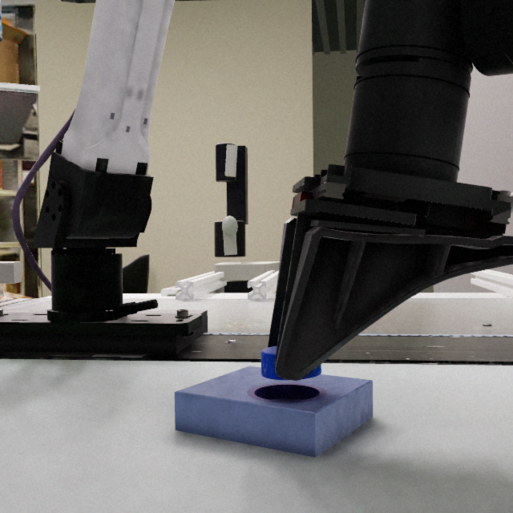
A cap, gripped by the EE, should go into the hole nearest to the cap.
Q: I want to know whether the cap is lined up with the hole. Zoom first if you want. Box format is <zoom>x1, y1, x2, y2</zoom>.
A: <zoom>230, 320, 360, 450</zoom>
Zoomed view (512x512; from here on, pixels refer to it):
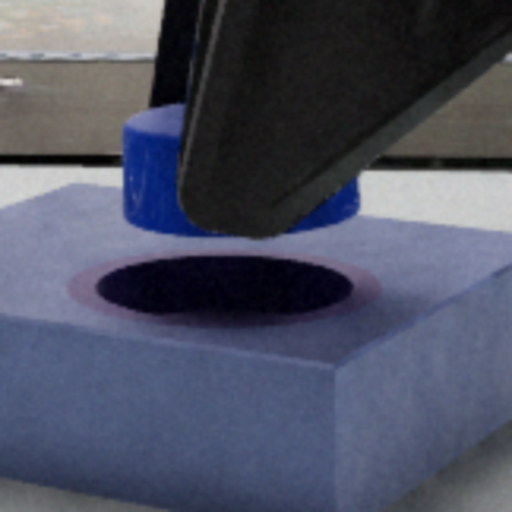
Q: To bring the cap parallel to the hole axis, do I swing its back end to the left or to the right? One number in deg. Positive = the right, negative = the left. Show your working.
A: Bottom at (242, 211)
10 mm back along its center line: (238, 134)
If it were straight, that would be at (241, 134)
The difference has a component of 2.8 px to the left
At about 7.77 px/mm, that's 2.8 / 7.77 = 0.4 mm
Its back end leans asin(0.4 / 10) = 2° that way, so its bottom points to the right
=> 2
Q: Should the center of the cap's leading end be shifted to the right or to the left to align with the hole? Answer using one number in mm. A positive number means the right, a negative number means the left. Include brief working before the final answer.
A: Bottom at (242, 211), hole at (224, 285)
Gap along the axis ≈ 9.6 mm
Pushed straight in, it lands at (242, 285)
Its miss has a component of 18.7 px to the right
Scale that way ≈ 7.76 px/mm
Offset = 18.7 / 7.76 = 2.4 mm
=> -2.4
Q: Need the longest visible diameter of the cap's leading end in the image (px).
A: 238 px
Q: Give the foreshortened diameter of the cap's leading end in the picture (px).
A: 51 px
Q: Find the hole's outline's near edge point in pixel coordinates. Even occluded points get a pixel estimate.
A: (224, 319)
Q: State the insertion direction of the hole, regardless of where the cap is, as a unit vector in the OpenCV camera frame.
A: [0.01, 1.00, 0.03]
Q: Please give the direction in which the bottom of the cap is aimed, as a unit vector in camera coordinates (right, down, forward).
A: [0.05, 1.00, 0.02]
